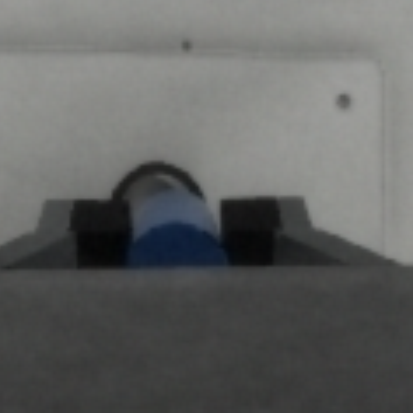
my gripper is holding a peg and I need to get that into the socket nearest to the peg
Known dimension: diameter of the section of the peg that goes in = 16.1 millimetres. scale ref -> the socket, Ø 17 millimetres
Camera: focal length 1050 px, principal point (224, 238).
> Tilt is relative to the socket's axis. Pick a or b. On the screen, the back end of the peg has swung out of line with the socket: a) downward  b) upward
a

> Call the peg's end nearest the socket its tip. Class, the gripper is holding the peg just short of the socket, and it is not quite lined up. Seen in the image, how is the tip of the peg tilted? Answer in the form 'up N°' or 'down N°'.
up 8°

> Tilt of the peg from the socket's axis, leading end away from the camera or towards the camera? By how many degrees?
21 degrees away

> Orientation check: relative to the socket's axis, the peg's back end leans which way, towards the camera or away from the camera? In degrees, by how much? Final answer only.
21 degrees towards
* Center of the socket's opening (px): (158, 215)
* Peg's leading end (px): (175, 229)
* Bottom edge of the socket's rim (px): (153, 257)
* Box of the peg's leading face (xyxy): [134, 189, 215, 269]
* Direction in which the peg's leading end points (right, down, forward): [-0.05, -0.15, 0.99]
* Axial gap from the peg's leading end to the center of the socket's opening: 9.7 mm
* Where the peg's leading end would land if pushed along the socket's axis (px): (157, 227)
